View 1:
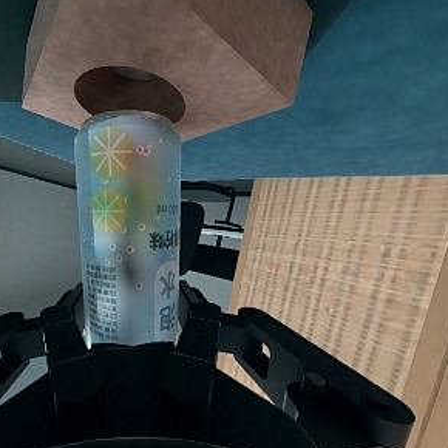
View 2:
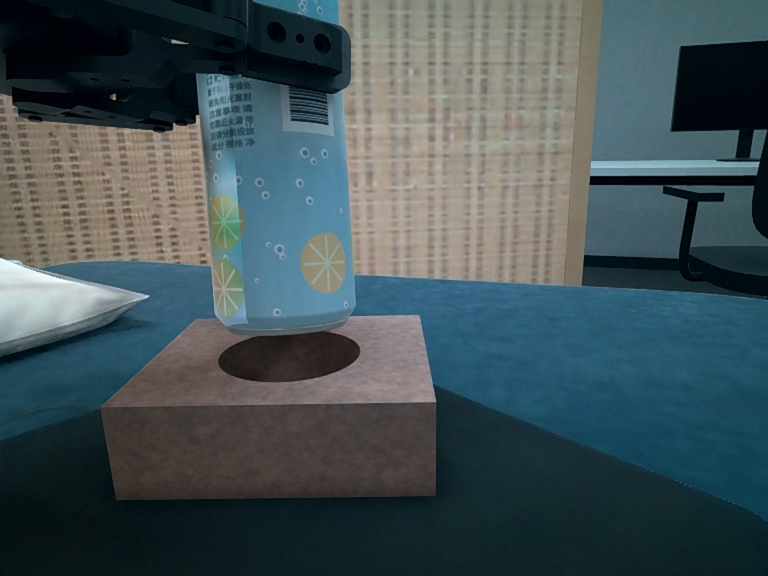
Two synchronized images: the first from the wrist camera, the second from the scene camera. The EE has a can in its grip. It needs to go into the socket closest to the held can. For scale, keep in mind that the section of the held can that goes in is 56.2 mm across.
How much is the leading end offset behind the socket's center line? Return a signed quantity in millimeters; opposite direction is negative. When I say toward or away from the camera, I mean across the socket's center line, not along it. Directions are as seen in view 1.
0
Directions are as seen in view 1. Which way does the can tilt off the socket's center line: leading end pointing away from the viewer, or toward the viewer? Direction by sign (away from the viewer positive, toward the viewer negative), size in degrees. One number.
-4
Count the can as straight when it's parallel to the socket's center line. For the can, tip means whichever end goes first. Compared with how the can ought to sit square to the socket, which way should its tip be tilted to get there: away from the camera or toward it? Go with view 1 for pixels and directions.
Away from the camera
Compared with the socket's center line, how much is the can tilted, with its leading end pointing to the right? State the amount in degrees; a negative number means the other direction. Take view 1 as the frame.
-10
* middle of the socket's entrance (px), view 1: (129, 105)
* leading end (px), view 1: (127, 129)
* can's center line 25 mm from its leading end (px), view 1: (128, 179)
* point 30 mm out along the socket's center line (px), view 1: (121, 165)
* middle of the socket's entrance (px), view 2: (290, 353)
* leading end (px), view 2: (288, 326)
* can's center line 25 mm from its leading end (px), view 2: (284, 264)
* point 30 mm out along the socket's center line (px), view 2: (285, 282)
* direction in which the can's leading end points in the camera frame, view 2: [0.04, 1.00, 0.08]
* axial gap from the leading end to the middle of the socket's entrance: 12 mm
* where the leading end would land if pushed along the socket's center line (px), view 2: (289, 352)
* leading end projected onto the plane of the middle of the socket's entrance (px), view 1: (130, 105)
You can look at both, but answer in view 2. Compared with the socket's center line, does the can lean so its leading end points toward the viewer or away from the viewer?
toward
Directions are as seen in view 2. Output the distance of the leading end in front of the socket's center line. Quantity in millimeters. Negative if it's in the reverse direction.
0
